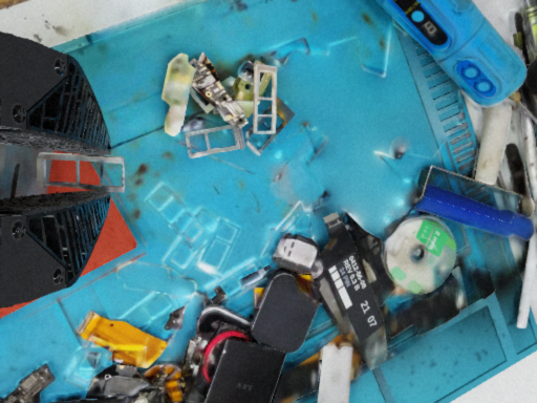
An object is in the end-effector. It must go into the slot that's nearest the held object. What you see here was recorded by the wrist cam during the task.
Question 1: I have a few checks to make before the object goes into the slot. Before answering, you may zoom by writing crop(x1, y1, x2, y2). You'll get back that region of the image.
crop(0, 100, 180, 280)
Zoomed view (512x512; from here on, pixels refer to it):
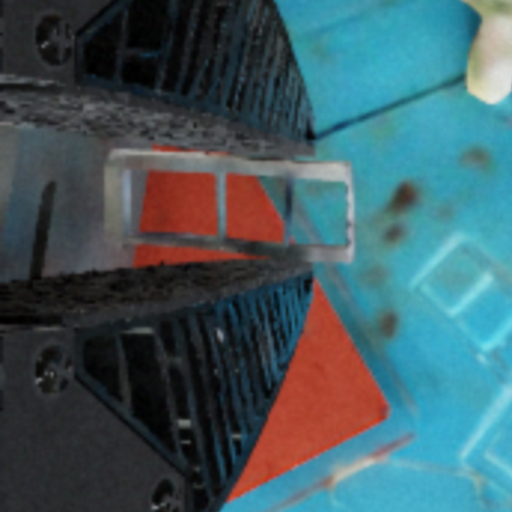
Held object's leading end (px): (107, 196)
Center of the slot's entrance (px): (39, 248)
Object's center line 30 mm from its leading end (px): (309, 210)
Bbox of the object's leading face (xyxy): [102, 150, 111, 244]
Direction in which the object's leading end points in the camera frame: [-1.00, -0.07, 0.07]
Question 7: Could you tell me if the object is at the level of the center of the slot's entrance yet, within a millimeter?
No
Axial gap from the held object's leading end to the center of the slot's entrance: 5.6 mm
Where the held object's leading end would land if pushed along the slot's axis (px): (64, 189)
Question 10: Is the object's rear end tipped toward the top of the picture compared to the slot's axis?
Yes
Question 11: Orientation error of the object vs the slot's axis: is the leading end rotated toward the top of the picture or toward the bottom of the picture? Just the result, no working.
Down
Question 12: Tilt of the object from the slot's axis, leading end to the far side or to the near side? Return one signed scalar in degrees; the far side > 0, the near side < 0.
18
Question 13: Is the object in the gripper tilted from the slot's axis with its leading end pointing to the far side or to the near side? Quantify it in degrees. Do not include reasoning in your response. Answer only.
Far side, 18 deg
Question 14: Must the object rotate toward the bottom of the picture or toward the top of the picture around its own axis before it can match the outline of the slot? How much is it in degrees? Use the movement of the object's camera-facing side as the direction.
Up, 2 deg
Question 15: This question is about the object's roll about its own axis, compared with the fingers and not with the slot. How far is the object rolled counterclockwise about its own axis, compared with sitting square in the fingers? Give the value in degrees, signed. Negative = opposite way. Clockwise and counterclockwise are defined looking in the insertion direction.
4
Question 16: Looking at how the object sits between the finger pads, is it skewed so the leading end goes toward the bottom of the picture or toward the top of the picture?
Up
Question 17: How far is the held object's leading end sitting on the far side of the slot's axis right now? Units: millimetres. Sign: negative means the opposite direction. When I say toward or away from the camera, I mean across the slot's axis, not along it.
7.5
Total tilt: 19 deg
